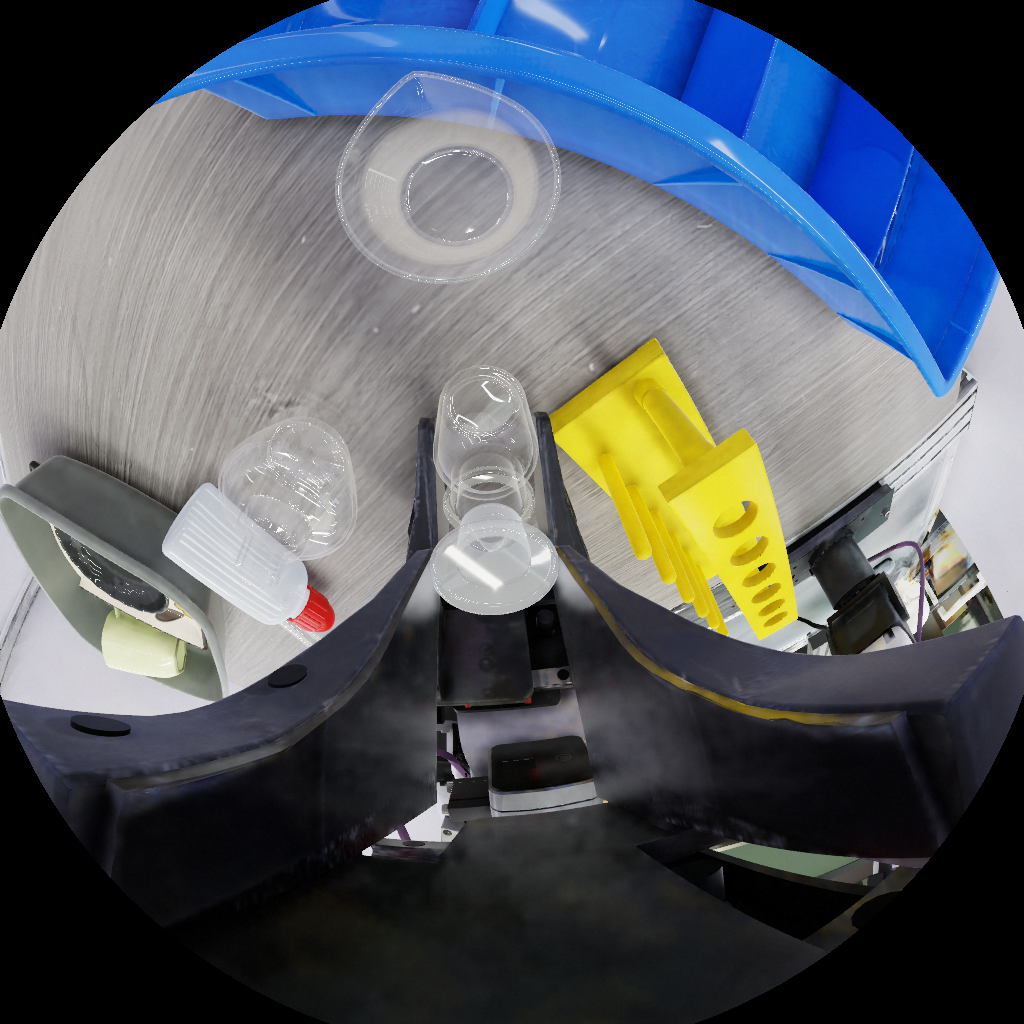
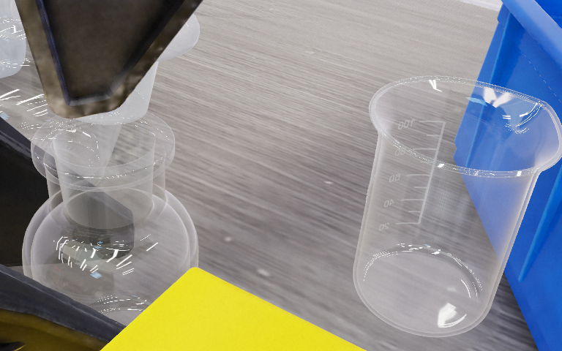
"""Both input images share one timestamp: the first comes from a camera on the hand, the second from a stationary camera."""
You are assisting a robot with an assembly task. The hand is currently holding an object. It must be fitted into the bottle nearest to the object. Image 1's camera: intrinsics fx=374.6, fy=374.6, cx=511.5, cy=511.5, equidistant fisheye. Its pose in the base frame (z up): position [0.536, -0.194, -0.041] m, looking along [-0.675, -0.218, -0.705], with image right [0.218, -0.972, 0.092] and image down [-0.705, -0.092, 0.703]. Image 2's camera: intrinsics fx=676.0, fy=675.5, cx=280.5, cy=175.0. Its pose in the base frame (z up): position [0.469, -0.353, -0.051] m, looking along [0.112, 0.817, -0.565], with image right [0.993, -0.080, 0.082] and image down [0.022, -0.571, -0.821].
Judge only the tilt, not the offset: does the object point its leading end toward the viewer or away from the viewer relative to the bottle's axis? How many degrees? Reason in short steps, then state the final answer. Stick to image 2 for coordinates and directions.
If it were straight, the object would be seen about 61° from end-on
It's seen about 62° from end-on
Its back end leans 62 - 61 = 1° away from the viewer, so its leading end points toward the viewer
=> 1° toward

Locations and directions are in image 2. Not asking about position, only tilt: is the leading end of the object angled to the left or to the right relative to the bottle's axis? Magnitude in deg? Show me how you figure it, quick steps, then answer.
Leading end at [100, 101]
10 mm back along its center line: [104, 61]
If it were straight, that would be at [97, 61]
The difference has a component of 7.0 px to the right
At about 4.71 px/mm, that's 7.0 / 4.71 = 1.5 mm
Its back end leans asin(1.5 / 10) = 9° that way, so its leading end points to the left
=> 9° left
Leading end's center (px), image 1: [491, 528]
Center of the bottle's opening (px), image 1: [489, 508]
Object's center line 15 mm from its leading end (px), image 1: [493, 559]
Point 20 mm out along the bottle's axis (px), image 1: [492, 551]
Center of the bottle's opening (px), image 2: [103, 137]
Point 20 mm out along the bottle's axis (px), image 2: [97, 59]
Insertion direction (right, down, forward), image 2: [-0.08, 0.82, 0.57]
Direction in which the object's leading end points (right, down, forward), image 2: [-0.22, 0.83, 0.51]
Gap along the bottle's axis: 9.8 mm
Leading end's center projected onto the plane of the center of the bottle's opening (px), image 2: [103, 138]
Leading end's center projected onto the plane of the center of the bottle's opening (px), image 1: [489, 508]
